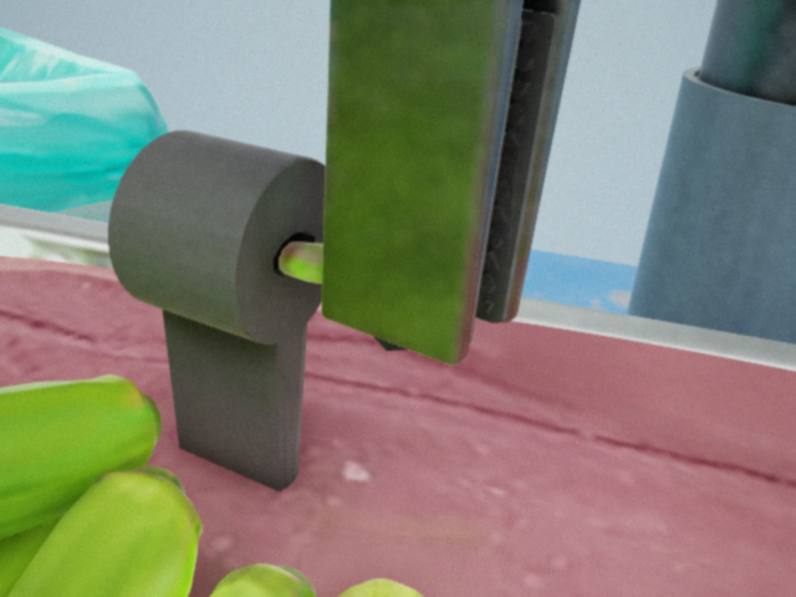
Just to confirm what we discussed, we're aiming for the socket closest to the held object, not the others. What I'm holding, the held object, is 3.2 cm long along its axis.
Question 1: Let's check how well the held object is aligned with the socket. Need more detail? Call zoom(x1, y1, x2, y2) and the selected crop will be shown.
zoom(250, 190, 380, 320)
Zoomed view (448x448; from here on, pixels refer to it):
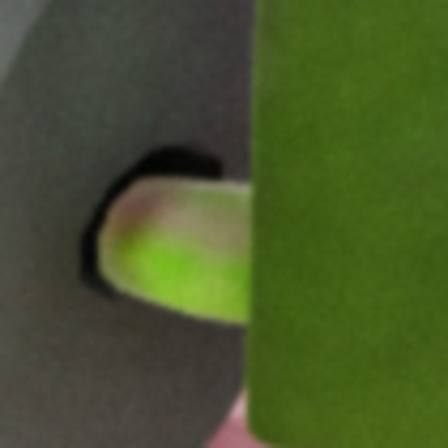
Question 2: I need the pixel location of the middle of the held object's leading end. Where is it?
[140, 232]
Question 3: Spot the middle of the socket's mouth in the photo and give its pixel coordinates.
[154, 218]
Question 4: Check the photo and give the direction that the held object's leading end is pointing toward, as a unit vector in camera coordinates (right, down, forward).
[-0.89, -0.18, 0.42]
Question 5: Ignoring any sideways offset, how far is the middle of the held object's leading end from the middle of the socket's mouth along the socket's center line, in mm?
1.1 mm
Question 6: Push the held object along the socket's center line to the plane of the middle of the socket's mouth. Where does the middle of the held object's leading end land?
[123, 227]
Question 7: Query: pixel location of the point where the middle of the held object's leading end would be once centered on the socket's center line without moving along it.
[170, 223]
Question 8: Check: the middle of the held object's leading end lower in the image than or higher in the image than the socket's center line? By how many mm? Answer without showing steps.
0.9 mm lower
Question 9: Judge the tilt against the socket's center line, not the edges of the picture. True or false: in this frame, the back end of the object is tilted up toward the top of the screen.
True
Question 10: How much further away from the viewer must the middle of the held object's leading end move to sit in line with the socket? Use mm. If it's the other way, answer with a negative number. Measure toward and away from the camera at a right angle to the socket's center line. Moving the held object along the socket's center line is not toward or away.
2.8
